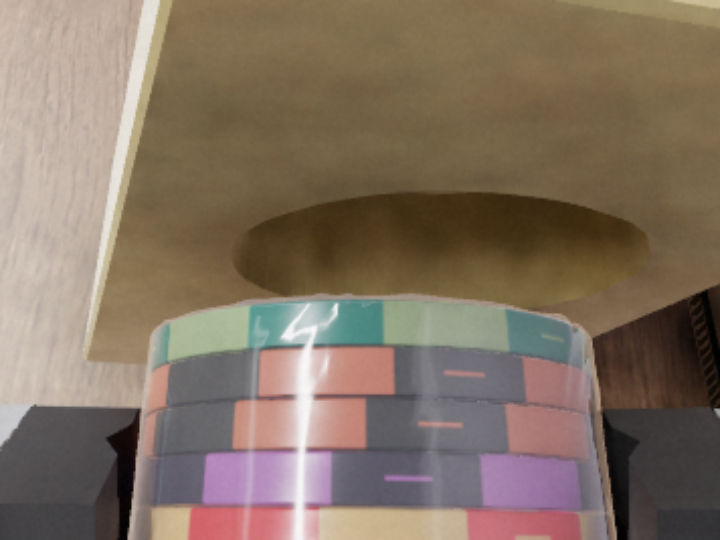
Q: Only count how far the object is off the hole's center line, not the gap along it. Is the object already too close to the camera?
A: Yes
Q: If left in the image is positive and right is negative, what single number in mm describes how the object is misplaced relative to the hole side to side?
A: +7.0 mm
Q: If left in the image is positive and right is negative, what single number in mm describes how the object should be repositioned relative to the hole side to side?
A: -7.0 mm
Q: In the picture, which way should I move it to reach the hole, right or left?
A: right
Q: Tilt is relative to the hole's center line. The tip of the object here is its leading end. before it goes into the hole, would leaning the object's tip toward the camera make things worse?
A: yes
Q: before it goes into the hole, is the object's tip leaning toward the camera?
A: yes
